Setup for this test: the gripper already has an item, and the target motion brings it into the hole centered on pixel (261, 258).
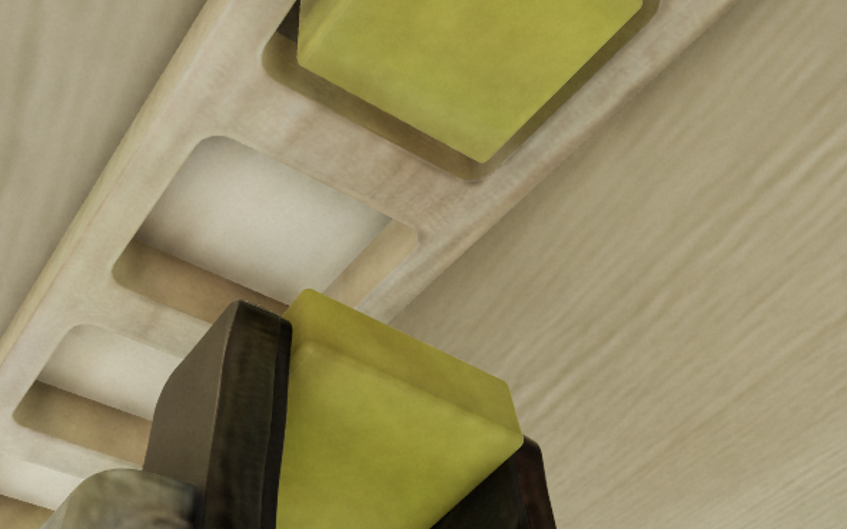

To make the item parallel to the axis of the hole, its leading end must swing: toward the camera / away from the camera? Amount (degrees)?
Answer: 9° toward

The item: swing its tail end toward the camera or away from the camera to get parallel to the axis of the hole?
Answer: away

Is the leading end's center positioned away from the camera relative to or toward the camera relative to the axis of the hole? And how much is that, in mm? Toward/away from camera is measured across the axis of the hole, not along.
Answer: 8 mm toward

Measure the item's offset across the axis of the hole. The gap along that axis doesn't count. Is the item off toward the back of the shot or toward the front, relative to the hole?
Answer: Toward the front

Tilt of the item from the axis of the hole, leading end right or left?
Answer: left

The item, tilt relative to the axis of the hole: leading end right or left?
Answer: left
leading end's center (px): [342, 409]
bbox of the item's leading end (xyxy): [179, 281, 511, 513]
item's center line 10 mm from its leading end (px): [346, 469]
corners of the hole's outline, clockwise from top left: [209, 127], [429, 236], [301, 361], [102, 279]

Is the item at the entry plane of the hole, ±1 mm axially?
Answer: no
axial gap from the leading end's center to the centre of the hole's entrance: 34 mm
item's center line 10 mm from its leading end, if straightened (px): [342, 477]
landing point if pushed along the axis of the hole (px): [342, 228]
